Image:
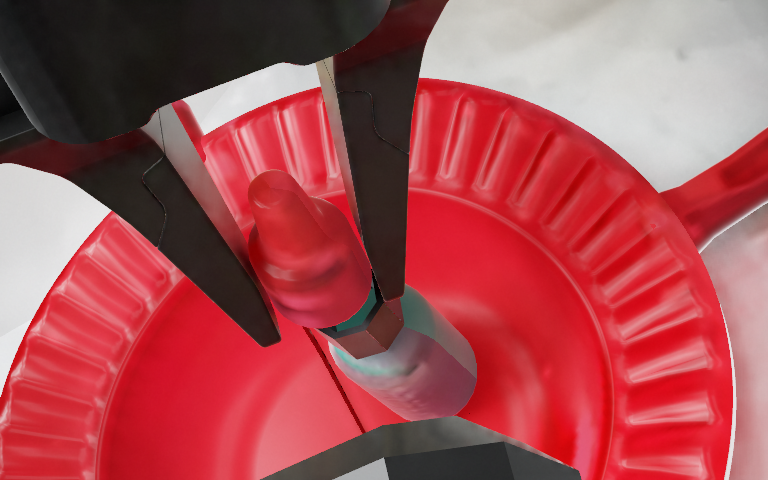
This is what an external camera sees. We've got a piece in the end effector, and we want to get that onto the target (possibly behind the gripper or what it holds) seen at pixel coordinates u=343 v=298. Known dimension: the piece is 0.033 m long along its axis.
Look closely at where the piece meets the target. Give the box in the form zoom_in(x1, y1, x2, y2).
zoom_in(150, 170, 430, 450)
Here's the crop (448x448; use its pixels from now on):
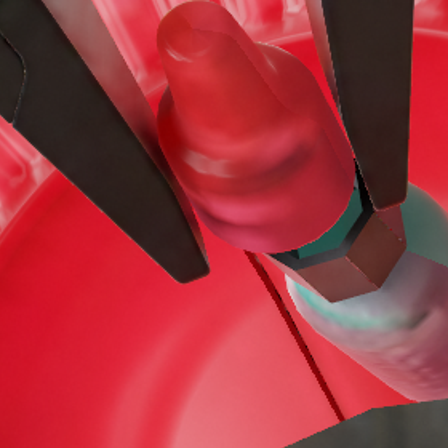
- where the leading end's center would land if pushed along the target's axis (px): (289, 195)
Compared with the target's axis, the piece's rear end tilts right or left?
right
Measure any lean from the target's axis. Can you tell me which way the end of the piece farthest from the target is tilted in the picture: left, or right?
Right
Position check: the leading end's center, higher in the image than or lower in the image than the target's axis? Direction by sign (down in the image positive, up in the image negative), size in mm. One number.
-1.7
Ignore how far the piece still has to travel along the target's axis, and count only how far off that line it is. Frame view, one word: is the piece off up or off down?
up
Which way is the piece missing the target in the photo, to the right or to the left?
It's missing it to the left.
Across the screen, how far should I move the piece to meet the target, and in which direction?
2.7 mm to the right
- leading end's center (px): (274, 181)
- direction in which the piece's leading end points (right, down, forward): [0.20, 0.54, 0.82]
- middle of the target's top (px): (309, 206)
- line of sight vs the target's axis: 29 deg
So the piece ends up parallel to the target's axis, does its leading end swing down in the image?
no
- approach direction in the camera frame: [0.33, 0.38, 0.87]
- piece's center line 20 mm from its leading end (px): (233, 92)
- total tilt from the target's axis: 12 deg
